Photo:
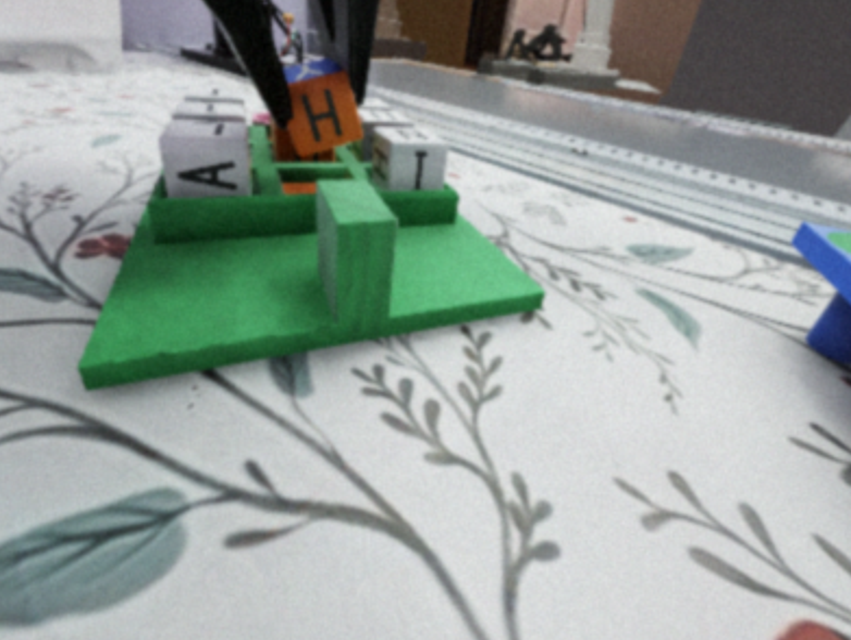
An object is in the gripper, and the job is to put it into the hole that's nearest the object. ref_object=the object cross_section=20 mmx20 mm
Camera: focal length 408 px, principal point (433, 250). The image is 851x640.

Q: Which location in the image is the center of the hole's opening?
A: (318, 179)

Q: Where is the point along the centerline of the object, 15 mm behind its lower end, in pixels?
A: (312, 88)

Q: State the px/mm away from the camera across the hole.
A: 1.0

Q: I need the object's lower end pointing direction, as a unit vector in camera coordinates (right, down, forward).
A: [0.13, 0.76, 0.63]

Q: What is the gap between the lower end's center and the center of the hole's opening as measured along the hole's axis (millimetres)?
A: 13 mm

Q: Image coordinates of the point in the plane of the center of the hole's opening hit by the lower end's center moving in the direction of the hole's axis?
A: (327, 176)

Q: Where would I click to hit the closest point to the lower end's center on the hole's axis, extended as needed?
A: (317, 139)

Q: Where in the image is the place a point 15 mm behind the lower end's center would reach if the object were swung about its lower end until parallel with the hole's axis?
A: (326, 86)

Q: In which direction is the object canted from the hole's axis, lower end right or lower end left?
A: Right

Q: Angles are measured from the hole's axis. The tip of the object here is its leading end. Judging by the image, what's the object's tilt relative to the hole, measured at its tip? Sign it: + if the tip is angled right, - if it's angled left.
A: 16°

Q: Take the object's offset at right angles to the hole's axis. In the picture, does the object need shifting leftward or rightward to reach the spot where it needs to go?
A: It needs shifting leftward.

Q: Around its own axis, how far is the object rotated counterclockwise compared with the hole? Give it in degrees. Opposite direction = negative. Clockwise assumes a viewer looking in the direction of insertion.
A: -2

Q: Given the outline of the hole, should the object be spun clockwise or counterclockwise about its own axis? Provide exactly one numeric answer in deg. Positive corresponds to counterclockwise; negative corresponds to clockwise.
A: 2

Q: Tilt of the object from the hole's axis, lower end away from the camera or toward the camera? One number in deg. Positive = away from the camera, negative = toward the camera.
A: 8

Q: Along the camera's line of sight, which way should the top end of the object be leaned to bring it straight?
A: Away from the camera

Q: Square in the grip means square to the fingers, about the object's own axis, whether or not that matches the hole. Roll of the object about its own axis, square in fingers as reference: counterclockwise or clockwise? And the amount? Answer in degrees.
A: Clockwise, 8 degrees
